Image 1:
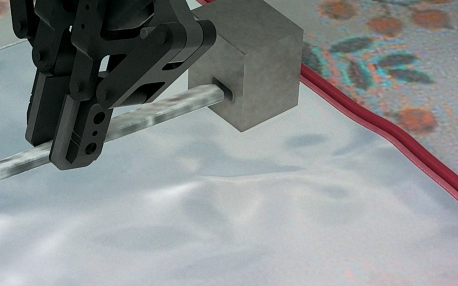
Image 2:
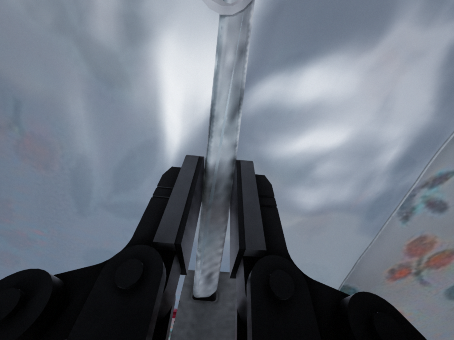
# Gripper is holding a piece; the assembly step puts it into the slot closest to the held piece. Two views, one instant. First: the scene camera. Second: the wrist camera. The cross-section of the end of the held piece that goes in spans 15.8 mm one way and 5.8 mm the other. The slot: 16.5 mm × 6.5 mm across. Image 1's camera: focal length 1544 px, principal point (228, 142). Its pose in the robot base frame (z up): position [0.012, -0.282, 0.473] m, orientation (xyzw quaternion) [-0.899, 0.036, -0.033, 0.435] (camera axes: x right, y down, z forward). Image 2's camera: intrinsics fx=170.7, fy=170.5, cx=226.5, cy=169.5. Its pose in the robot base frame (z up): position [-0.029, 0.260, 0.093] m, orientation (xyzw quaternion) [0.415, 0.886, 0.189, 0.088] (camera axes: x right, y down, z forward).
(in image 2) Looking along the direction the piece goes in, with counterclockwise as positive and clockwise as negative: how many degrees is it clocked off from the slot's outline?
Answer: 15°
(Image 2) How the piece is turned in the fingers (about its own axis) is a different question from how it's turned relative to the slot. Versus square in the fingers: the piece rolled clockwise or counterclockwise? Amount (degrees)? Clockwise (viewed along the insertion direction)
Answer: 15° counterclockwise
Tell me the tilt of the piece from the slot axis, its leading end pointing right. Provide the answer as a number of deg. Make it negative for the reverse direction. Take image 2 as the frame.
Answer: 0
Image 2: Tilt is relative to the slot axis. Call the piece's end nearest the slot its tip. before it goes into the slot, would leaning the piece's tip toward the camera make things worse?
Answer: no
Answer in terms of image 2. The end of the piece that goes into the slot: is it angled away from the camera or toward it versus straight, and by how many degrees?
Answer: Away from the camera, 4°
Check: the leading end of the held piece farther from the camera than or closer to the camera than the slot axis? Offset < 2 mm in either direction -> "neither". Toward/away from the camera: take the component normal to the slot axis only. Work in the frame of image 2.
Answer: neither
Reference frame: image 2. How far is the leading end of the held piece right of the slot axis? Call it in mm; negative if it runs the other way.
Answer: 0
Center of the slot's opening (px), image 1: (222, 88)
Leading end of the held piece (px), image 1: (219, 89)
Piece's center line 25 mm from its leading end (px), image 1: (178, 104)
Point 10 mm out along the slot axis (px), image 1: (206, 95)
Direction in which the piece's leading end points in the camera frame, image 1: [0.78, -0.31, 0.54]
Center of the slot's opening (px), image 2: (204, 295)
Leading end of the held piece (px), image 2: (205, 294)
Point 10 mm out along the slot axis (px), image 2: (205, 286)
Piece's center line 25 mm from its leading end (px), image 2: (207, 272)
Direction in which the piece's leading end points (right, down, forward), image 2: [-0.12, 0.88, 0.47]
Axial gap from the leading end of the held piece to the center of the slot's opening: 2 mm
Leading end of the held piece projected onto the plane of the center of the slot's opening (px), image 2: (205, 295)
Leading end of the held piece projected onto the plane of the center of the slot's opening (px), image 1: (221, 88)
